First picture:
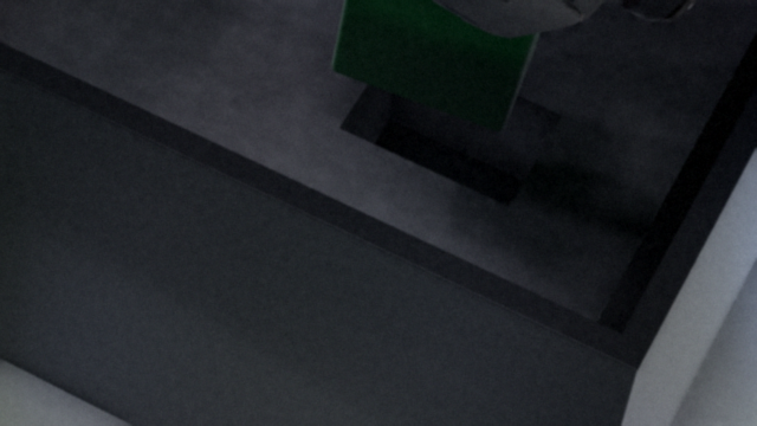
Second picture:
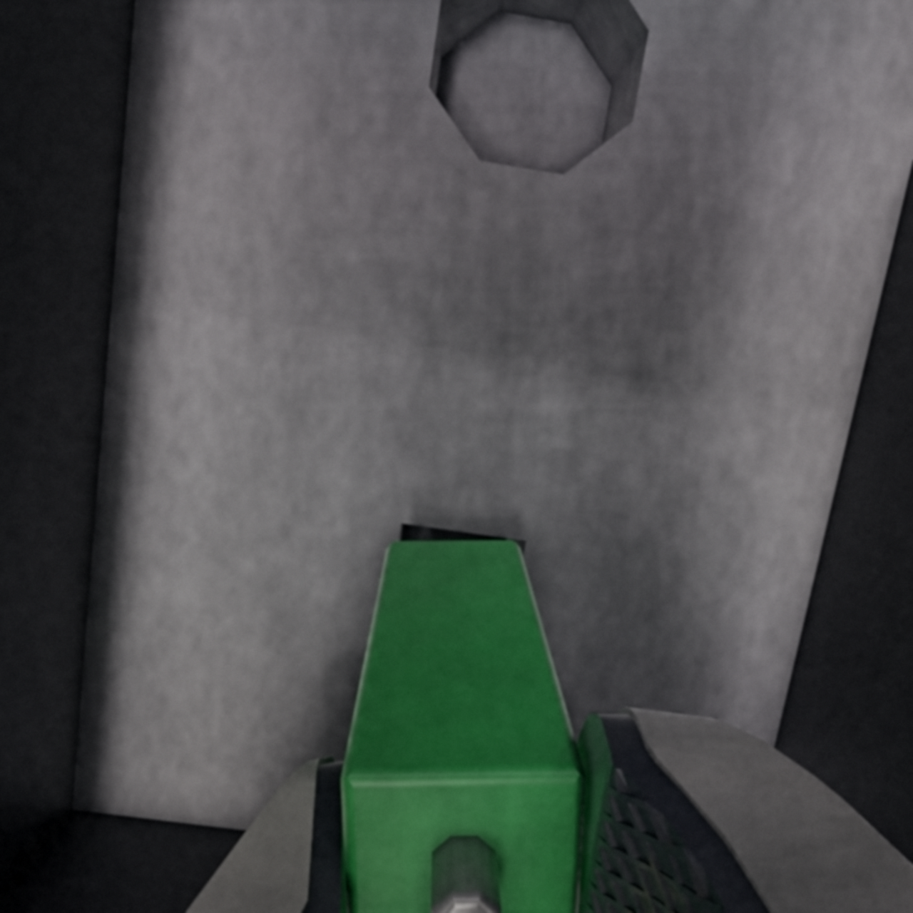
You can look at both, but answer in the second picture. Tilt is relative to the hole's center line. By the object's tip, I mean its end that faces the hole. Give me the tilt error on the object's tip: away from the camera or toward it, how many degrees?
Toward the camera, 5°

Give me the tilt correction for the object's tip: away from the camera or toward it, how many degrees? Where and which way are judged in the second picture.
Away from the camera, 5°

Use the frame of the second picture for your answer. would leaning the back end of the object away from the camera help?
no

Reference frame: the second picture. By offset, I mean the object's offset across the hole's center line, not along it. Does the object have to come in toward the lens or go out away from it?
out

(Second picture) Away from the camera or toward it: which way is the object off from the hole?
toward

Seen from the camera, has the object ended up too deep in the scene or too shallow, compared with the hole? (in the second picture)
Too shallow

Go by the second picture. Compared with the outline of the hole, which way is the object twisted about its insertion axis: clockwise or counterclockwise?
It's twisted counterclockwise.

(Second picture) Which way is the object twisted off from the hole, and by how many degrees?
Counterclockwise, 9°
